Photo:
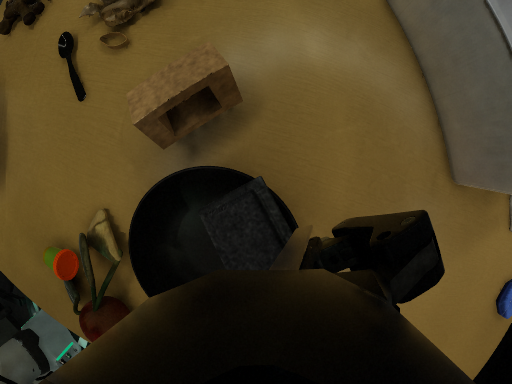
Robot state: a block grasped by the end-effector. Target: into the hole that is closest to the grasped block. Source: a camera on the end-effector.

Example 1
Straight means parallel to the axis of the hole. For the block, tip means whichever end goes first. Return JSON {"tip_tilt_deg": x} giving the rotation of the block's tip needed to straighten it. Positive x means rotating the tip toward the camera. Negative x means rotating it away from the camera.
{"tip_tilt_deg": -6.8}
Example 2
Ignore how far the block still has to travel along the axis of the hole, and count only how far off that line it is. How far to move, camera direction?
6 mm toward the camera.
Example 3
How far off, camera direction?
6 mm too far from the camera.
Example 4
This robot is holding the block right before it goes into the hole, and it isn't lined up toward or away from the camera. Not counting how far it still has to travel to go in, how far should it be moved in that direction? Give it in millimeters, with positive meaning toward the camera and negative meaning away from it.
+6 mm
